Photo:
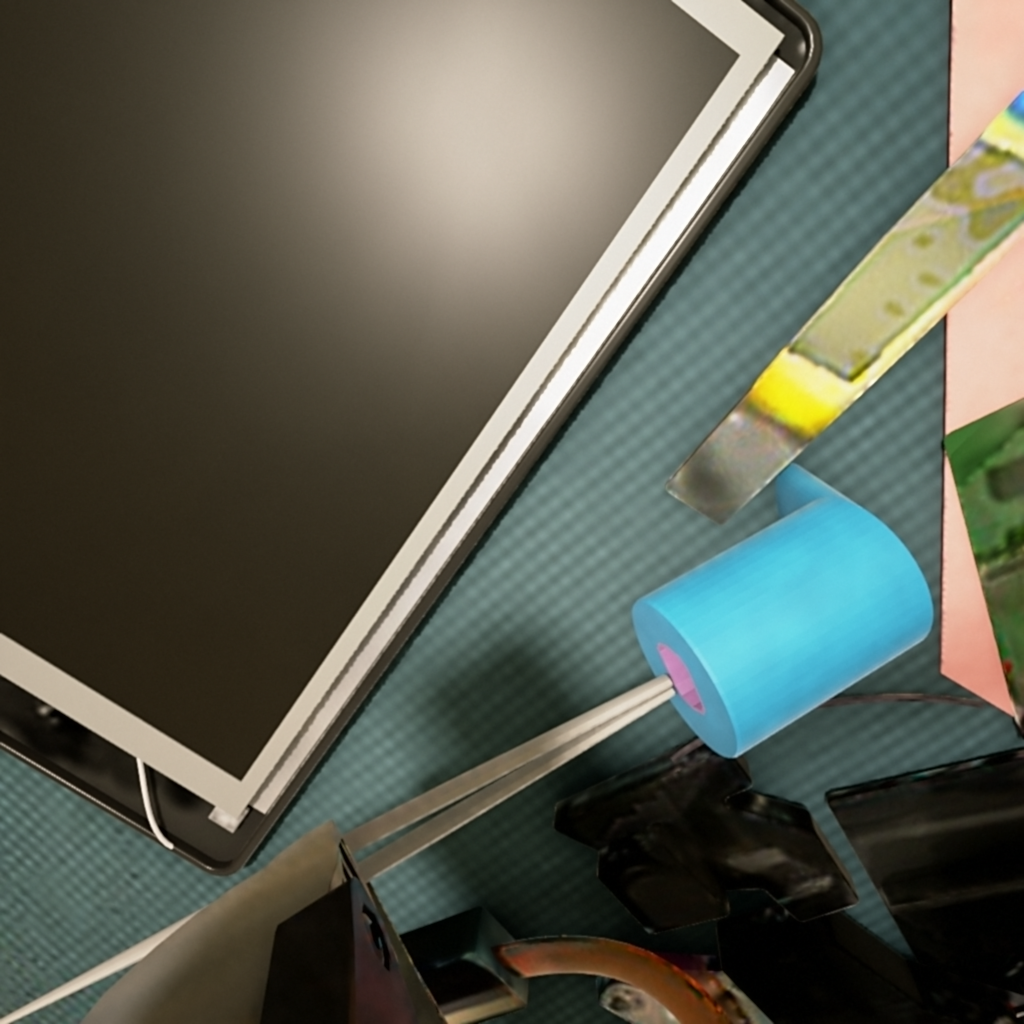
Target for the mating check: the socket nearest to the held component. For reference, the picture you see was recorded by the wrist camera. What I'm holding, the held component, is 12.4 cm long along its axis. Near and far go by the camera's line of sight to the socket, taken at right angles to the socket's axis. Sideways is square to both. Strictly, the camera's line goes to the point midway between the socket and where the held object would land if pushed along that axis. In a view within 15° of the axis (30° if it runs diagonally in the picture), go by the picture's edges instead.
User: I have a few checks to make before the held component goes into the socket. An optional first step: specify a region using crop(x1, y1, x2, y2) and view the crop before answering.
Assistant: crop(500, 580, 750, 830)
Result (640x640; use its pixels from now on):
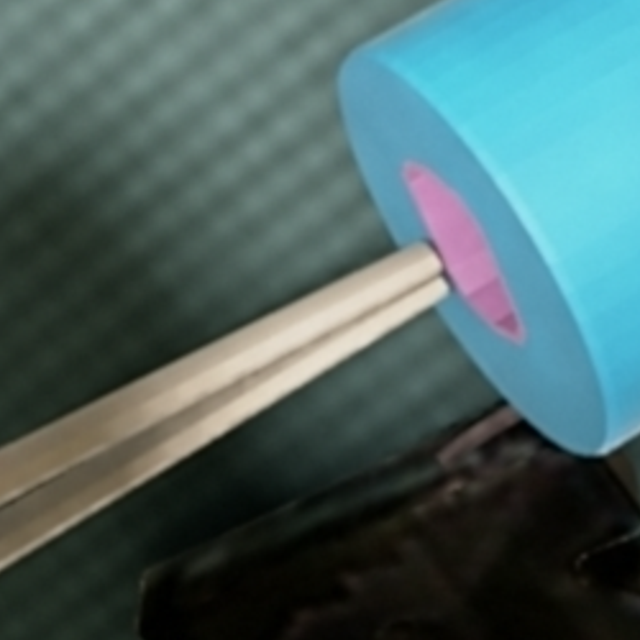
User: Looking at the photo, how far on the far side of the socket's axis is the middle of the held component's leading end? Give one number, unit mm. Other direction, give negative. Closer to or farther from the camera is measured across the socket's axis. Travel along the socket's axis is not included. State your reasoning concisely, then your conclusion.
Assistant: Leading end at (434, 266), socket at (462, 251)
Gap along the axis ≈ 0.8 mm
Pushed straight in, it lands at (445, 260)
Its miss has a component of 19.6 px farther from the camera
Scale that way ≈ 4.09 px/mm
Offset = 19.6 / 4.09 = 4.8 mm
So: 4.8
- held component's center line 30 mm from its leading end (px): (30, 492)
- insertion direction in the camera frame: [0.87, -0.45, 0.18]
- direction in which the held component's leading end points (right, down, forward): [0.89, -0.43, 0.18]
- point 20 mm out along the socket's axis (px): (190, 412)
